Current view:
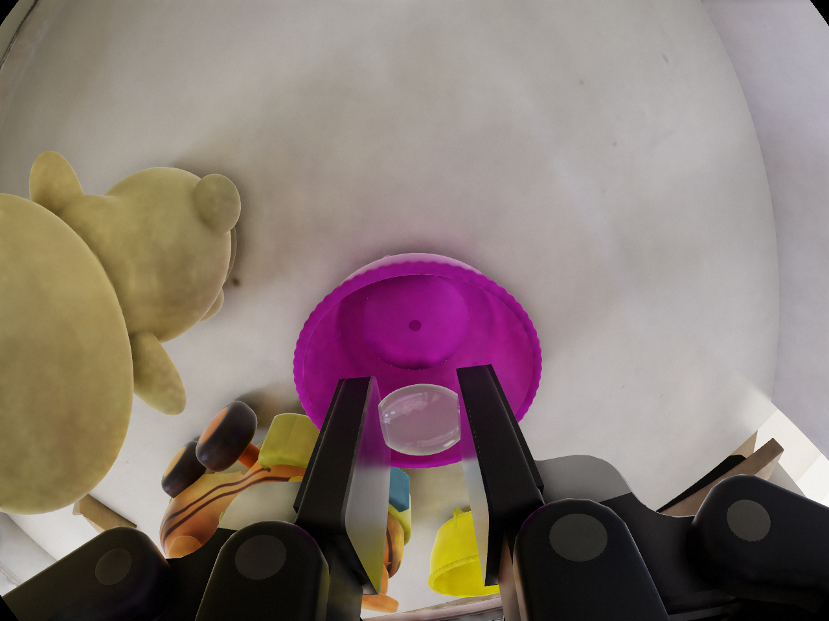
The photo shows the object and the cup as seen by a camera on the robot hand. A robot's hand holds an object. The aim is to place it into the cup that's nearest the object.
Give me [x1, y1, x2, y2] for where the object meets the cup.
[310, 120, 730, 540]
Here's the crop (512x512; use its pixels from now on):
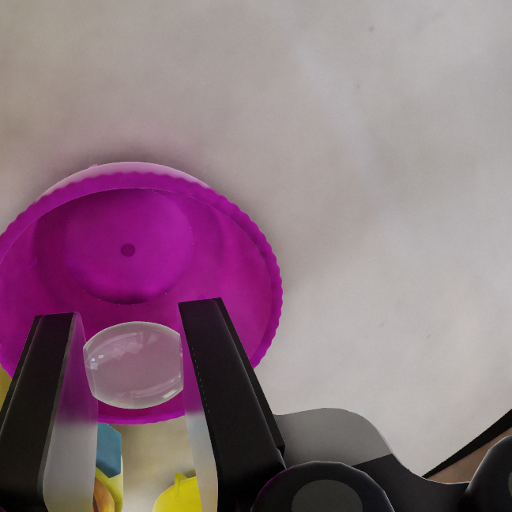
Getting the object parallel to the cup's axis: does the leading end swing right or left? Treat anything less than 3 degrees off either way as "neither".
neither
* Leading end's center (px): [135, 356]
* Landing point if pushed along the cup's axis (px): [133, 328]
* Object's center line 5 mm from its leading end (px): [136, 377]
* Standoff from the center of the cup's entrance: 8.2 mm
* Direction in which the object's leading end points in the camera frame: [-0.02, -0.48, 0.88]
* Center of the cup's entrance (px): [133, 326]
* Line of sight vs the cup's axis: 37.1 degrees
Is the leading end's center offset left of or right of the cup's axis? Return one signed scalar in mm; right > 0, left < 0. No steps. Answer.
0.0
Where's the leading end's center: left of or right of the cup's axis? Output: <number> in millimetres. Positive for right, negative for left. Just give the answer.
0.0
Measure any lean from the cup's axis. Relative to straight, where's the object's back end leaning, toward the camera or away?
It's leaning away from the camera.
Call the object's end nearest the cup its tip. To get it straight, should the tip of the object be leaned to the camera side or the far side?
Lean it 4.7° to the far side.
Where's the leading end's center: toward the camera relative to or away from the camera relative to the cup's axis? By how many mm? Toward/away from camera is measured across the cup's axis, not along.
Away, 0.3 mm
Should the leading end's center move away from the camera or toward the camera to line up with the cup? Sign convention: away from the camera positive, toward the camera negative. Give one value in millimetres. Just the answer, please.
-0.3
